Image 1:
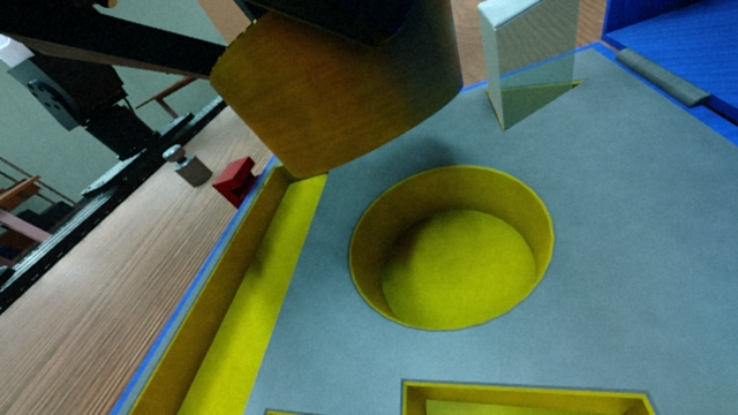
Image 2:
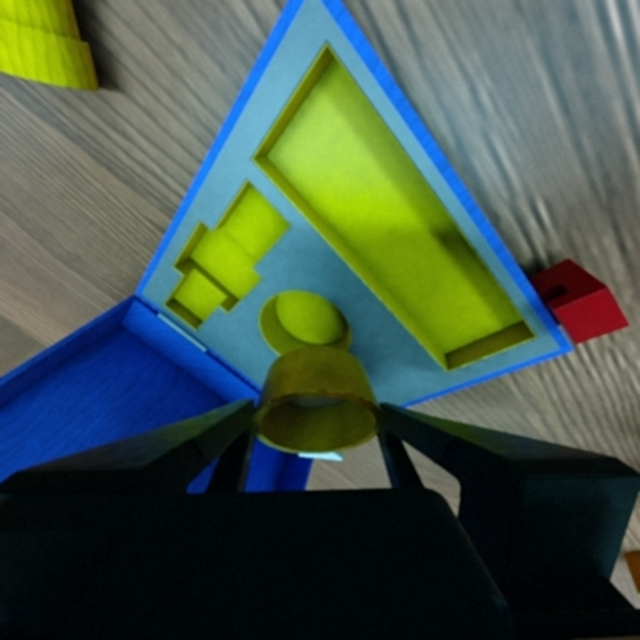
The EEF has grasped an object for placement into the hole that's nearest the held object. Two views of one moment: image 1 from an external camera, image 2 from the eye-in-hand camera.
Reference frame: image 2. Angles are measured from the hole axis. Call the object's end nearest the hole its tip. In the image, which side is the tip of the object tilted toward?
Left

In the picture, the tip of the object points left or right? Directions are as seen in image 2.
left

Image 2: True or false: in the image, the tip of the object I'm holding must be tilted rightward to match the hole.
True

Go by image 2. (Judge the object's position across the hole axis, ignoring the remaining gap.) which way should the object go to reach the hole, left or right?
left
